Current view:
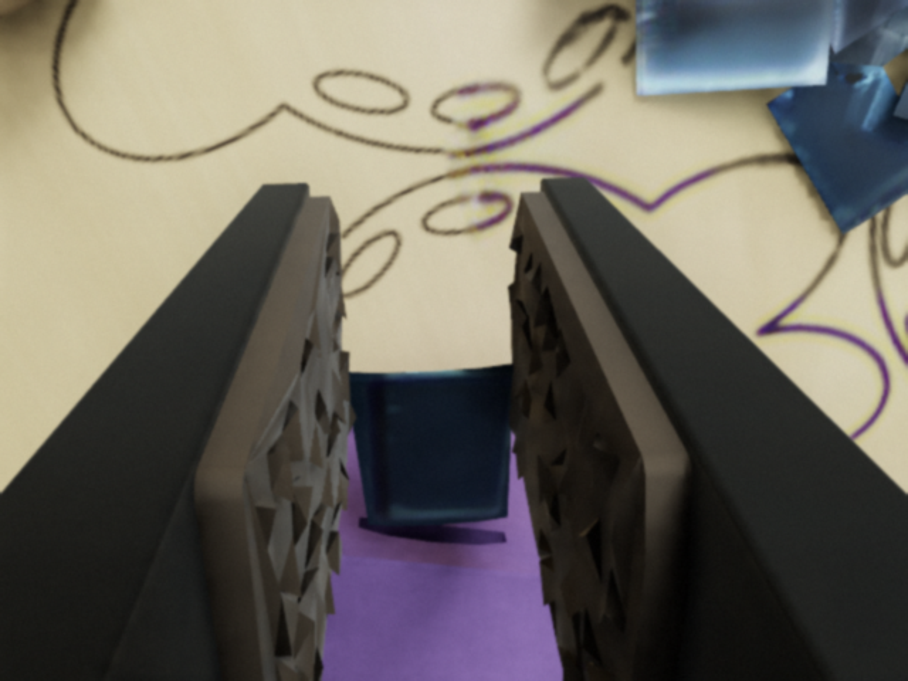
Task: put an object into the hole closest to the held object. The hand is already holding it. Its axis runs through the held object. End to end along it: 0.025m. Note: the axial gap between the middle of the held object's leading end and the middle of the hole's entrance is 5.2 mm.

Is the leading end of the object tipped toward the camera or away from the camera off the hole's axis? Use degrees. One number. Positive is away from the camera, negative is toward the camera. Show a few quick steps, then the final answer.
If it were straight, the object would be seen about 56° from end-on
It's seen about 33° from end-on
Its back end leans 56 - 33 = 23° toward the camera, so its leading end points away from the camera
So: 23

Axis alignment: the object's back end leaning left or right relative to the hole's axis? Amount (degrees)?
left, 8°

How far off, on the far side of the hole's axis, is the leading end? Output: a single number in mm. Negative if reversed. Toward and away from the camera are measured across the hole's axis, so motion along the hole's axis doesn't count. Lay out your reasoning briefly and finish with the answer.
Leading end at [438, 520], hole at [433, 533]
Gap along the axis ≈ 5.2 mm
Pushed straight in, it lands at [431, 558]
Its miss has a component of 24.7 px toward the camera
Scale that way ≈ 5.15 px/mm
Offset = 24.7 / 5.15 = 4.8 mm
So: -4.8

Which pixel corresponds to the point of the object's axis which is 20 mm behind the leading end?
[431, 404]

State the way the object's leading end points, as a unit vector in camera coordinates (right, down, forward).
[0.02, 0.70, 0.71]
